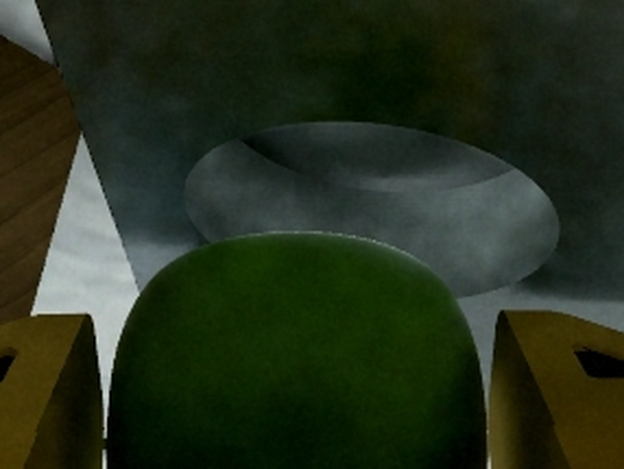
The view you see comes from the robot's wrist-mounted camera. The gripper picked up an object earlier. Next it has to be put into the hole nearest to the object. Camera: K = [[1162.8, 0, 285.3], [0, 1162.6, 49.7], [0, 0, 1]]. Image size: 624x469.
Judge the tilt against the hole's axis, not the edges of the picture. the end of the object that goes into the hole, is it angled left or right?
left

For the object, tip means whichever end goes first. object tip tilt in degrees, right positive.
-8

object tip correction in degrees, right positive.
8

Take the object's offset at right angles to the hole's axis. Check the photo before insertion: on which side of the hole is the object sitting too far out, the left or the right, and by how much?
The left, 5.2 mm

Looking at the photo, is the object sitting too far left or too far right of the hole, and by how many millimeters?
Too far left, 5.2 mm

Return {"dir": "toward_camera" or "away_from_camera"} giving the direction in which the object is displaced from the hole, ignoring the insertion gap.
{"dir": "away_from_camera"}
